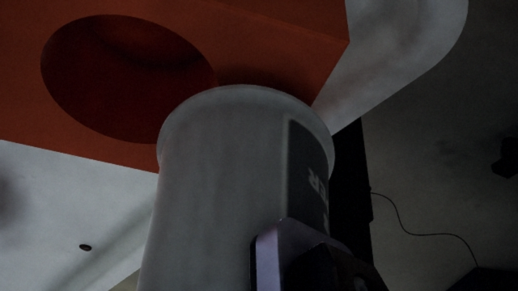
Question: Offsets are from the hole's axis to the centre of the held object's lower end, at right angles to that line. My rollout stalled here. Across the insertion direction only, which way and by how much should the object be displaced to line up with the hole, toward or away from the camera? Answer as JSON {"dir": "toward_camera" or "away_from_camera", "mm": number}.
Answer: {"dir": "toward_camera", "mm": 1.8}
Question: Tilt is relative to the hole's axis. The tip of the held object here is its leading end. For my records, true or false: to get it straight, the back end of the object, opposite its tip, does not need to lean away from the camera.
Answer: False
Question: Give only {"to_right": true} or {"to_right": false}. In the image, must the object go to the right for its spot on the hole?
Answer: {"to_right": false}
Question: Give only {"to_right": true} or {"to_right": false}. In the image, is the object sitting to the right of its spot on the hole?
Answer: {"to_right": true}
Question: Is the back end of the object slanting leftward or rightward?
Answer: It slants leftward.
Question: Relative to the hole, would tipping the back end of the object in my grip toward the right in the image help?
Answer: Yes
